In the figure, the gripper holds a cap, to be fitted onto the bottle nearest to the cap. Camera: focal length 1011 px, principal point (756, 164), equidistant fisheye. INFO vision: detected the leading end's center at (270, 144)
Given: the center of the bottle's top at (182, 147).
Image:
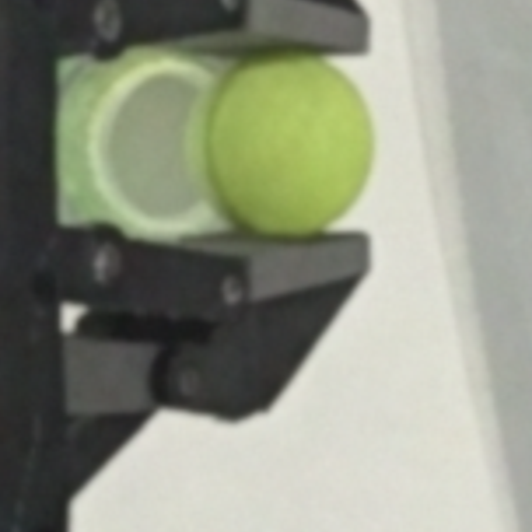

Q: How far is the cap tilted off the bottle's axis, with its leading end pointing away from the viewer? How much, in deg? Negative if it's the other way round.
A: 0

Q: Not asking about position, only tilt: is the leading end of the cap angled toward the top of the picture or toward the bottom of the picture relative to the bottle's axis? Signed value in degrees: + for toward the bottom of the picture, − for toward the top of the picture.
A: 1

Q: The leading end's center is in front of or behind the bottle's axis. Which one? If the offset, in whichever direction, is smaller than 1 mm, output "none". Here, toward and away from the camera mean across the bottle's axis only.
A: behind

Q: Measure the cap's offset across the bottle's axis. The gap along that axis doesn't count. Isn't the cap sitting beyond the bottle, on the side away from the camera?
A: Yes
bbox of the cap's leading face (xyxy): [185, 54, 351, 235]
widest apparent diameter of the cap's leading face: 181 px
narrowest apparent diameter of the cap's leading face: 165 px
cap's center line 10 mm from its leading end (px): (289, 144)
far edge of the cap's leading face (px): (351, 148)
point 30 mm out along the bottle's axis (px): (229, 150)
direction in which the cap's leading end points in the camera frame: [-0.71, -0.01, 0.70]
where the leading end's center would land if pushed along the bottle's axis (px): (262, 144)
